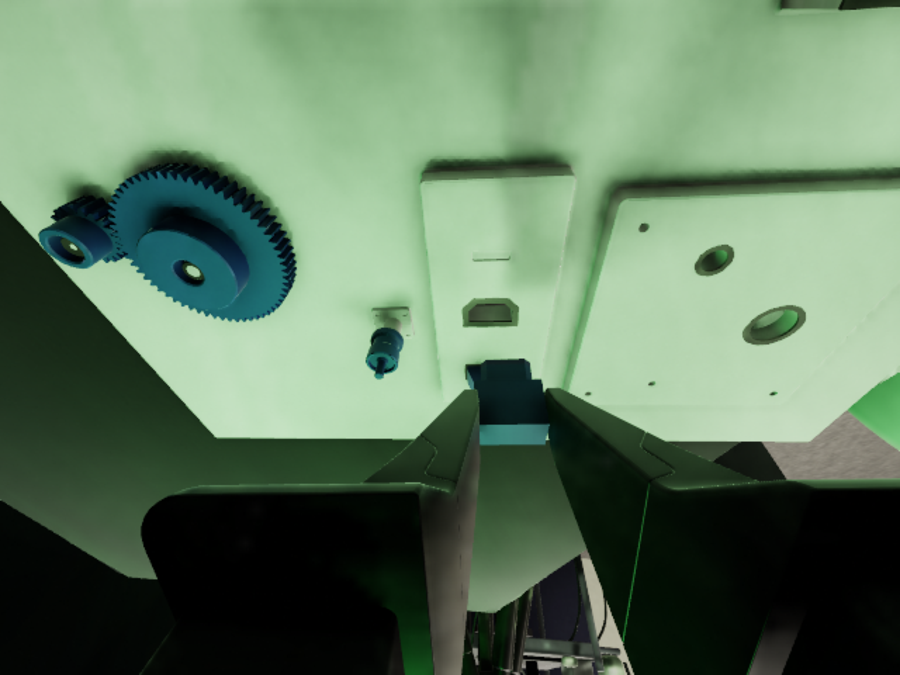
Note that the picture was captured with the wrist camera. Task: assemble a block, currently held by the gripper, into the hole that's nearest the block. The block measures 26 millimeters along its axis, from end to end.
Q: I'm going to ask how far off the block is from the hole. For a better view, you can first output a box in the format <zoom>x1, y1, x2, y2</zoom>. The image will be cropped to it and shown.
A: <zoom>370, 230, 630, 490</zoom>
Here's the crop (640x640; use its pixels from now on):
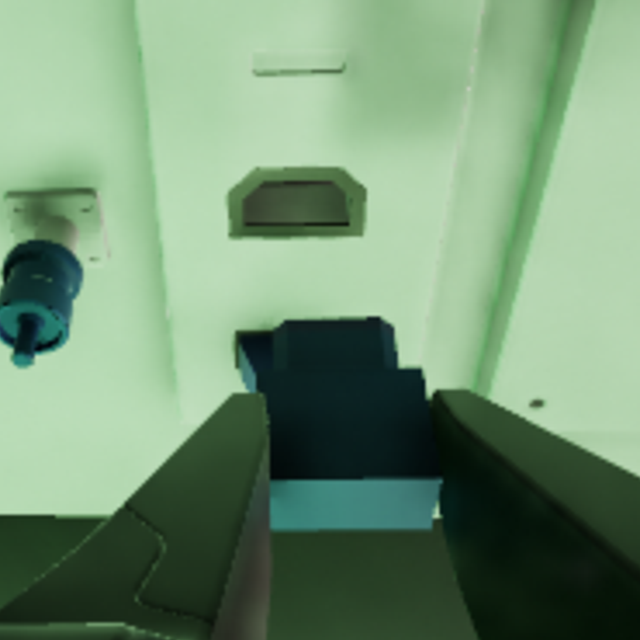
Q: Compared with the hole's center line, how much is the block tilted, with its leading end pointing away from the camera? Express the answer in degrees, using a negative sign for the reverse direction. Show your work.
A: If it were straight, the block would be seen about 47° from end-on
It's seen about 51° from end-on
Its back end leans 51 - 47 = 4° away from the camera, so its leading end points toward the camera
So: -4
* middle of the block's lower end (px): [332, 335]
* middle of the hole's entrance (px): [296, 204]
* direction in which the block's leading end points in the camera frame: [0.04, -0.72, 0.70]
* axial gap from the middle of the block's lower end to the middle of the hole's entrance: 33.2 mm
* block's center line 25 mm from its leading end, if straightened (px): [348, 490]
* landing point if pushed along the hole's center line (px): [318, 190]
